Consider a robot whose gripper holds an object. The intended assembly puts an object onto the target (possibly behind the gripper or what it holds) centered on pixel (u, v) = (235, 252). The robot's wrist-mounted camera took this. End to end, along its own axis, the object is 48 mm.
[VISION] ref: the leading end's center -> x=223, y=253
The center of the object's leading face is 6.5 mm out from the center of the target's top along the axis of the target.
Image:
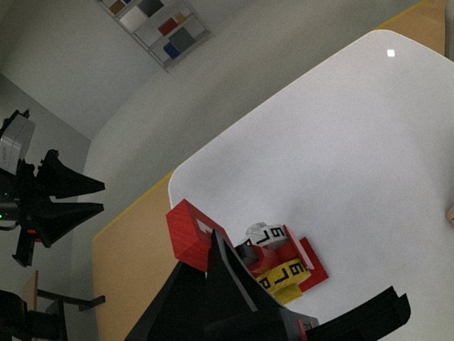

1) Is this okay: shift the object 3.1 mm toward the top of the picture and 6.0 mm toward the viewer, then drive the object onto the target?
No. Swing the object's back end 9° toward the bottom of the picture and 7° toward the viewer, pivoting on its leading end. Roll it 15° clockwise, as seen from its back end. Then make that move, and push it straight on.

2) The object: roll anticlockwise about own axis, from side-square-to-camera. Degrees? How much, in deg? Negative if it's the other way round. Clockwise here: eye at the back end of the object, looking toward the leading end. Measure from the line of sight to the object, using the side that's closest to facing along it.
-27

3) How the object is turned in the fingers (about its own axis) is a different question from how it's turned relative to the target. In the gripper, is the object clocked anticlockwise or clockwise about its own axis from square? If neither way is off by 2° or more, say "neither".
anticlockwise

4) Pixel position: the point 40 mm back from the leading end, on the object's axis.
x=188, y=231

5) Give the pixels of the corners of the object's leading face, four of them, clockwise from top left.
x=207, y=242, x=224, y=228, x=243, y=265, x=223, y=280

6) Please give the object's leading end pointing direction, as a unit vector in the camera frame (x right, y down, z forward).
[0.56, 0.60, 0.57]

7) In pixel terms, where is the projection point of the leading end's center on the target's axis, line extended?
x=231, y=251

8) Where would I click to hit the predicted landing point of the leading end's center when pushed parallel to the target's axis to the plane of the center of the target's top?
x=228, y=254
